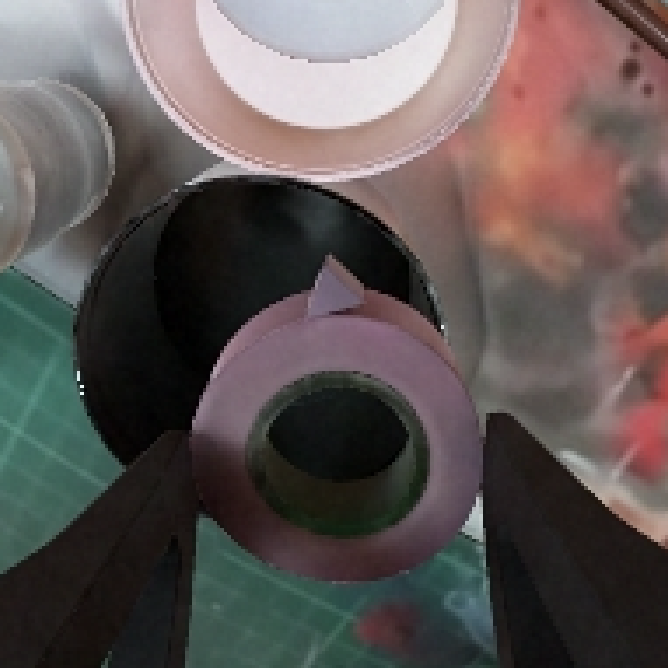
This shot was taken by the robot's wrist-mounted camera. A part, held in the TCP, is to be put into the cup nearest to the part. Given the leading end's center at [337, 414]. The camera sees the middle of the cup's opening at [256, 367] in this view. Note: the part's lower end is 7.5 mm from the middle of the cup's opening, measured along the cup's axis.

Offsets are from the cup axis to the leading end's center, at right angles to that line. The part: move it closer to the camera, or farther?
Closer

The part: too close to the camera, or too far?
Too far

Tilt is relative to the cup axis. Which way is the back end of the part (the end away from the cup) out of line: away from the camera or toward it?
Toward it

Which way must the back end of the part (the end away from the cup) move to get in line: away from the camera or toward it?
Away from the camera

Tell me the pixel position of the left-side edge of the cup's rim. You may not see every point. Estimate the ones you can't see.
[77, 336]

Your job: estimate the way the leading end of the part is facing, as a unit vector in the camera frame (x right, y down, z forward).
[-0.03, -0.09, 1.00]

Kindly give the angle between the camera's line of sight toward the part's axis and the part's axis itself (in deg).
19

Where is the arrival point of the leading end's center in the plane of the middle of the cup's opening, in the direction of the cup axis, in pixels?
[337, 395]
